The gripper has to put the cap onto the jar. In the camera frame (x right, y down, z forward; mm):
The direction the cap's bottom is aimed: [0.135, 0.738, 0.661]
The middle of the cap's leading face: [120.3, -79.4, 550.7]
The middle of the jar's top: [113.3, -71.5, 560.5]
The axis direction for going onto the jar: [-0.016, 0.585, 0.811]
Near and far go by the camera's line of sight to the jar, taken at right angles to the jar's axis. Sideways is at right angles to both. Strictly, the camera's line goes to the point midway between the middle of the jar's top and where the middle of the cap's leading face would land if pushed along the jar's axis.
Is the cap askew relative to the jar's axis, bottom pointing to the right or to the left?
Right
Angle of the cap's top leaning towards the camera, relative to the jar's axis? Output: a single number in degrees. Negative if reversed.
-9
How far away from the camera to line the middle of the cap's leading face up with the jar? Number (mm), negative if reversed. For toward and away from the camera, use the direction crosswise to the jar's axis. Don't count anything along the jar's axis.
-3
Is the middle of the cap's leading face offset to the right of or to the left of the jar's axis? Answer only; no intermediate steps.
Right
